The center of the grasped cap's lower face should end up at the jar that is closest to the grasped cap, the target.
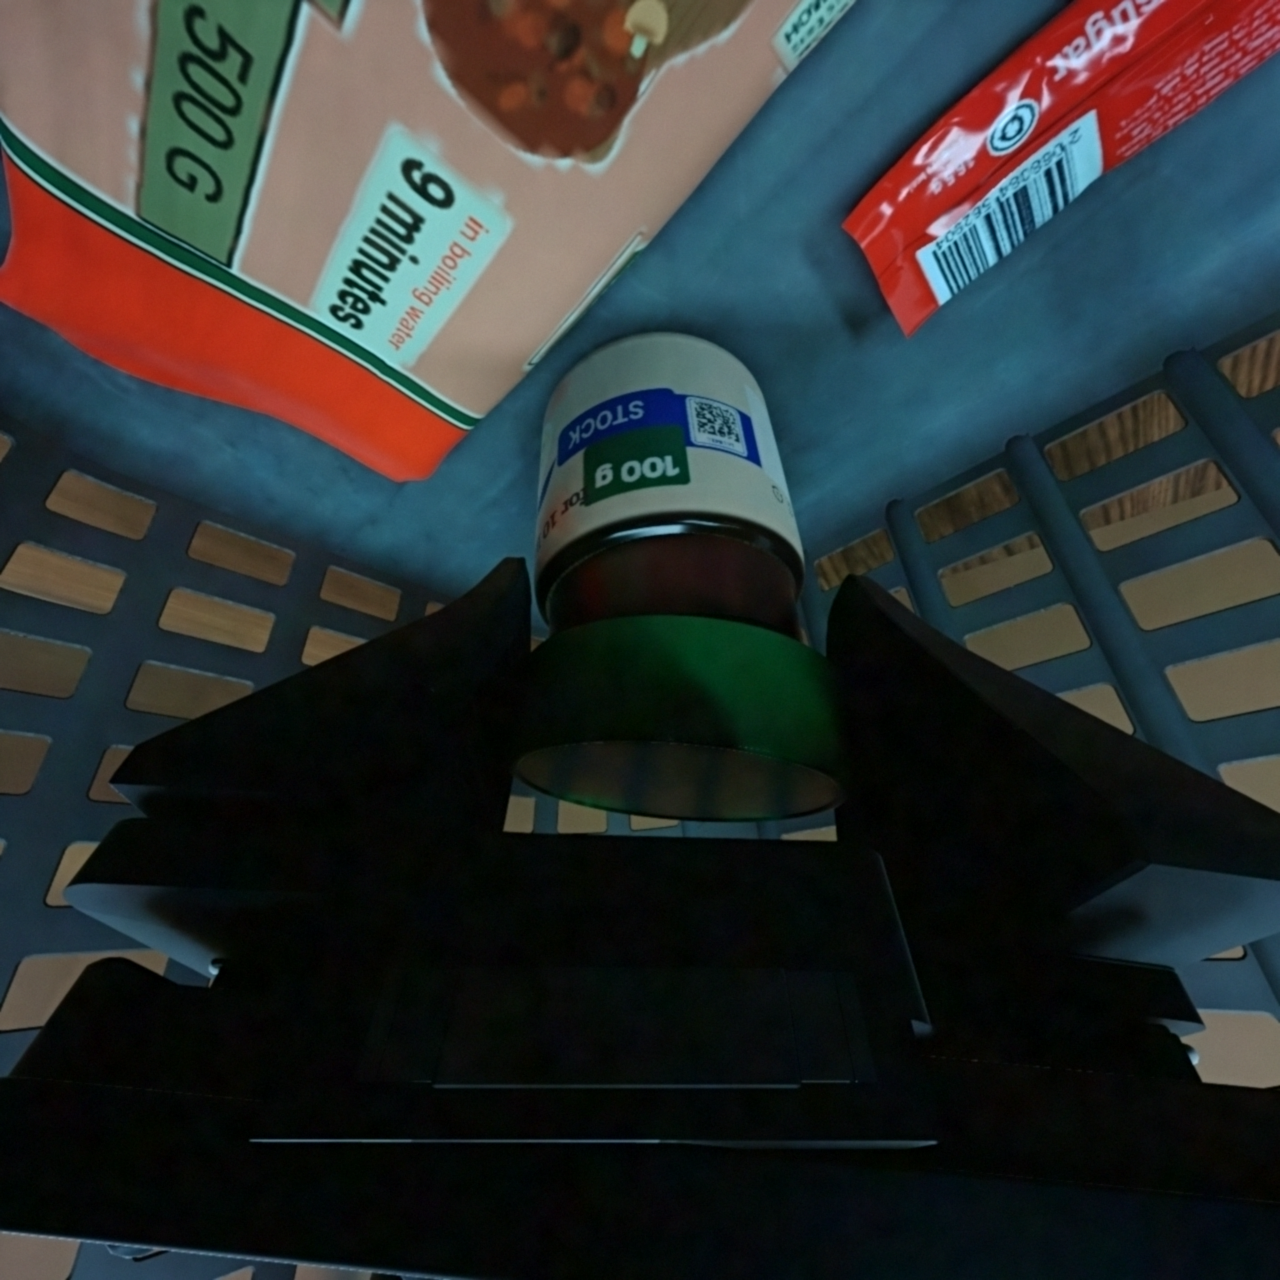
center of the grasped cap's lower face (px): (679, 693)
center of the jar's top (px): (676, 678)
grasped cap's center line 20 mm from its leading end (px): (674, 787)
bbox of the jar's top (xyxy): [547, 613, 806, 720]
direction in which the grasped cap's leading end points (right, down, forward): [0.09, -0.88, 0.46]
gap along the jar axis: 7.0 mm
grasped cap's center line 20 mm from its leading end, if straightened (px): (688, 788)
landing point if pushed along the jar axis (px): (677, 663)
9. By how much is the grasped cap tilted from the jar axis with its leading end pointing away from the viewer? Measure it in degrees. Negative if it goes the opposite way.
1.0
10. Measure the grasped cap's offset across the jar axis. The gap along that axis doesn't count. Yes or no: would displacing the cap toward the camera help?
No
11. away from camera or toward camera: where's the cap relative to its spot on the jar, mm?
toward camera, 8.2 mm
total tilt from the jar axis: 8.1 degrees
